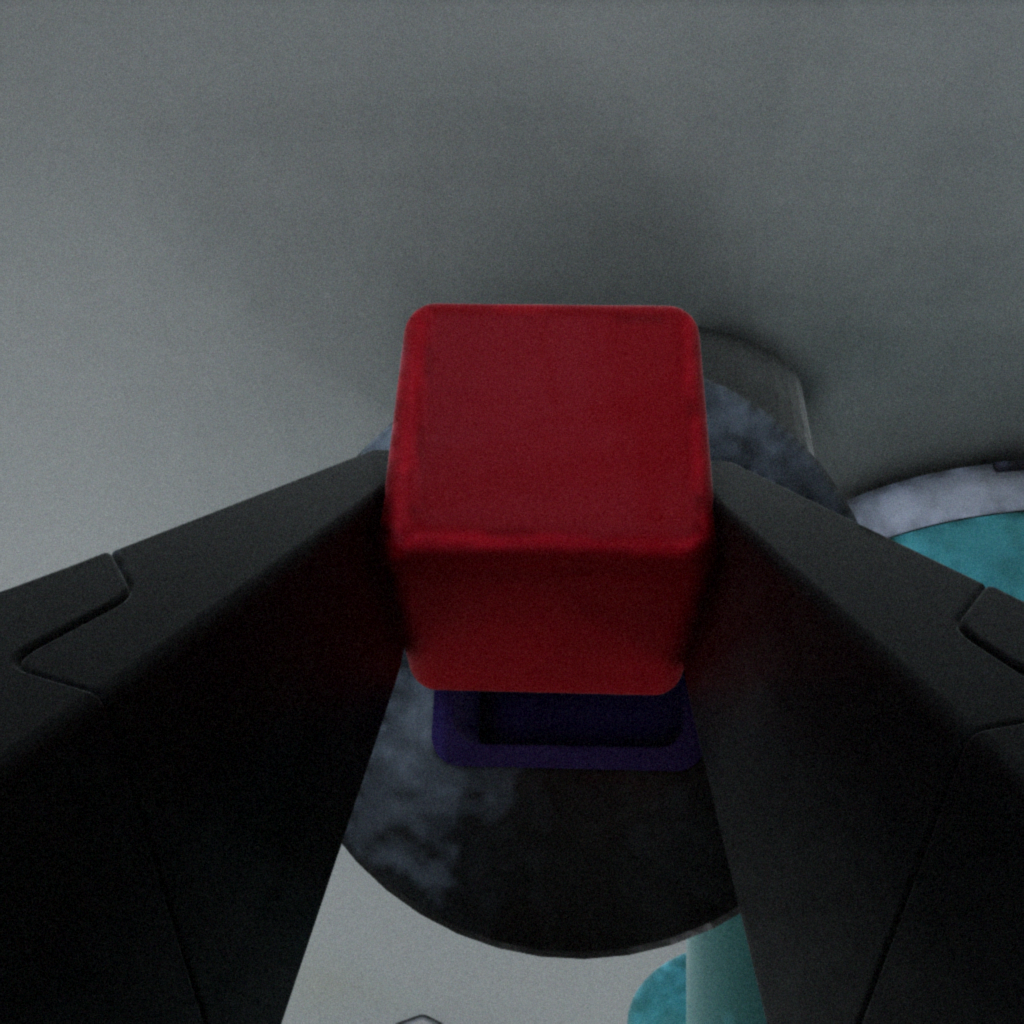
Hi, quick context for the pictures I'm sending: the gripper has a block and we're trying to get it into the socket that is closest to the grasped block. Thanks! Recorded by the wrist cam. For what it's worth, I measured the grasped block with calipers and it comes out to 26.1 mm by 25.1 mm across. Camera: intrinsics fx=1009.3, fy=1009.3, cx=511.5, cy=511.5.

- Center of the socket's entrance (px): [568, 626]
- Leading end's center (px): [547, 578]
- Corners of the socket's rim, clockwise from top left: [463, 517], [680, 513], [684, 748], [451, 743]

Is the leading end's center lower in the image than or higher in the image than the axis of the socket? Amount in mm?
0.3 mm higher

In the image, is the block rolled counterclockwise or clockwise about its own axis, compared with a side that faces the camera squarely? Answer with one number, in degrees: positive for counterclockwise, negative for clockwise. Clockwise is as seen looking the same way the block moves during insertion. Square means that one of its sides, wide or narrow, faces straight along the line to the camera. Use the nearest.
0
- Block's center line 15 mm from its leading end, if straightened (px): [524, 534]
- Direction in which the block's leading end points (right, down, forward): [0.02, 0.54, 0.84]
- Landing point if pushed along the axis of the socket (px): [570, 624]

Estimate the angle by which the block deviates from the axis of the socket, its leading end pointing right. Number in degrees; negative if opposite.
-8
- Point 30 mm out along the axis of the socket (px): [532, 558]

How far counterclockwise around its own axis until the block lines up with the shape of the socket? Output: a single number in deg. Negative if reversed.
-1

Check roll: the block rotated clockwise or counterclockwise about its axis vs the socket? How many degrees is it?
1° counterclockwise

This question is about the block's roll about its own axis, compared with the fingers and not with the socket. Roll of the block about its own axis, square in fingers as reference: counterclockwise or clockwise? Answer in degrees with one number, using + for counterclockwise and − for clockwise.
+1

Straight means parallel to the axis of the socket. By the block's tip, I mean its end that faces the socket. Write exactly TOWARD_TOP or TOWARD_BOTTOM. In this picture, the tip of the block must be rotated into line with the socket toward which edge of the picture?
TOWARD_TOP

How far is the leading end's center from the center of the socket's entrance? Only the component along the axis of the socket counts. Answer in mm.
Unclear from nearly end-on: probably 19 to 32 mm. A side view would help.
